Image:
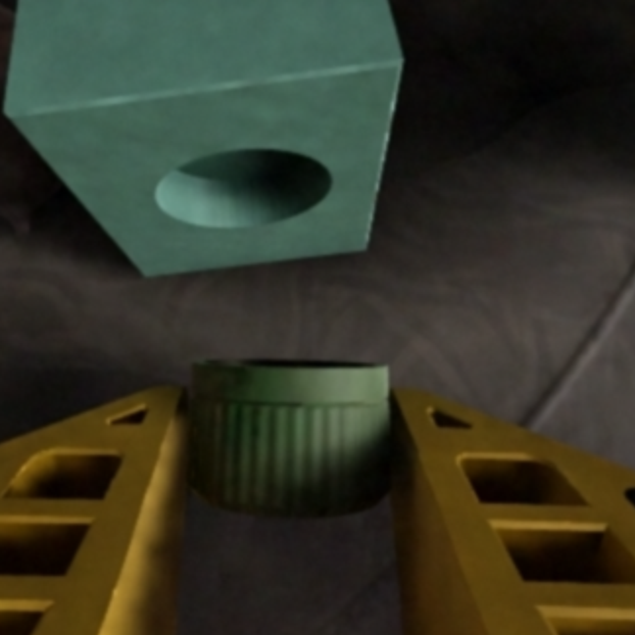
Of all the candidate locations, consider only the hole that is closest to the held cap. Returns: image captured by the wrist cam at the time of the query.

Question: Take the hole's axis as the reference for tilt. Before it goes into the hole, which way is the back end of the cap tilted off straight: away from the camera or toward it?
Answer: The back end is tilted 12° away from the camera.

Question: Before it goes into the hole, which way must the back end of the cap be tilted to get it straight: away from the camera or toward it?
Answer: The back end must be tilted 12° toward the camera.

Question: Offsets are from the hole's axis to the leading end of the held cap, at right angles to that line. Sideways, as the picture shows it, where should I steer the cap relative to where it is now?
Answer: Further left

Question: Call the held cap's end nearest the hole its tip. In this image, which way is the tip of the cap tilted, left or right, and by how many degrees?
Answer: Right, 7 degrees

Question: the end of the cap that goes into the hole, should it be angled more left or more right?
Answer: left
